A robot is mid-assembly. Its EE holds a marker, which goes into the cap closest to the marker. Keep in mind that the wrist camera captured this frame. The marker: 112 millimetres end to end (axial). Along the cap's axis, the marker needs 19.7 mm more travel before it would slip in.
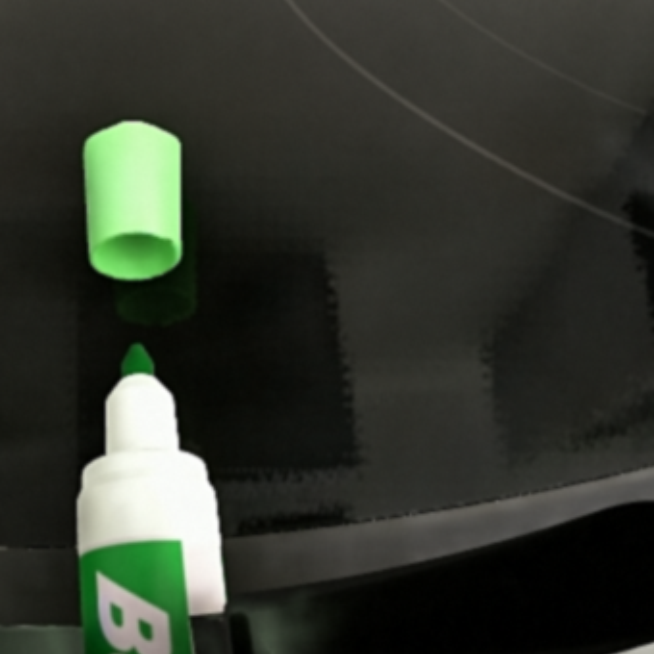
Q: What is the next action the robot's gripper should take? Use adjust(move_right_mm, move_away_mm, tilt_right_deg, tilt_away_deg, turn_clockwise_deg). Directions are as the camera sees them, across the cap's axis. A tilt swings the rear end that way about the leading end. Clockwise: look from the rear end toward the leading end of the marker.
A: adjust(0.4, 7.5, 0, 9, 0)
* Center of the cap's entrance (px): (135, 257)
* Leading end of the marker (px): (136, 346)
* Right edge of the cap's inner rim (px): (177, 255)
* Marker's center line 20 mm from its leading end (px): (144, 478)
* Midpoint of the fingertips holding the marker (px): (159, 653)
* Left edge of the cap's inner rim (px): (93, 259)
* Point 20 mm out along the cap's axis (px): (140, 367)
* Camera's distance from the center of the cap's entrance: 10.2 cm
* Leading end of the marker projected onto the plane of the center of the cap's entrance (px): (131, 232)
